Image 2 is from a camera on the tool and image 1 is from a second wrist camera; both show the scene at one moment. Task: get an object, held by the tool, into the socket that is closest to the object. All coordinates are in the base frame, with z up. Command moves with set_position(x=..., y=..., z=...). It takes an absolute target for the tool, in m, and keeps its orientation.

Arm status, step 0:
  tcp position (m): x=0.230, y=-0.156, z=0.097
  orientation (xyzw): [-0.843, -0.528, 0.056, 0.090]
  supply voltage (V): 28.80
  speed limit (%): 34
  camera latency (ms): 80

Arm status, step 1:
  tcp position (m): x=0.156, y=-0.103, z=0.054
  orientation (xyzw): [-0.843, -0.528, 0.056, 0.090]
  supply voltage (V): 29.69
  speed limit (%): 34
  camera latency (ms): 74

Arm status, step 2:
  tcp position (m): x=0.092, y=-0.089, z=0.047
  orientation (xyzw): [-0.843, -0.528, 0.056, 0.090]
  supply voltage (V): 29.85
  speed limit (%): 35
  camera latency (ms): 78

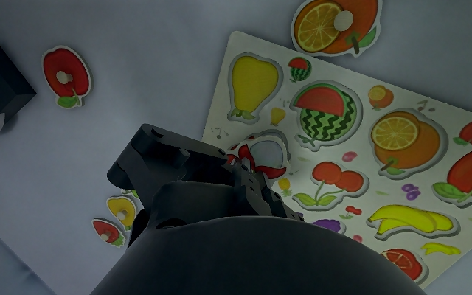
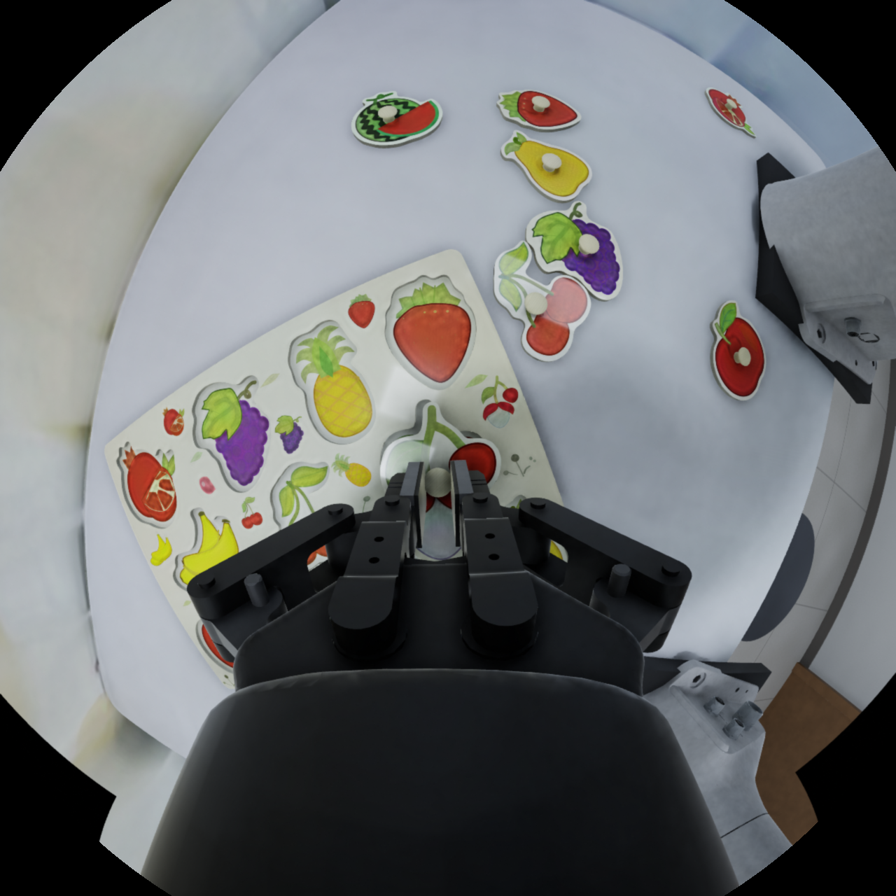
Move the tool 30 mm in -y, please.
set_position(x=0.092, y=-0.119, z=0.047)
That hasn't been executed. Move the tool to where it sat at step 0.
set_position(x=0.230, y=-0.156, z=0.097)
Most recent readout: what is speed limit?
35%
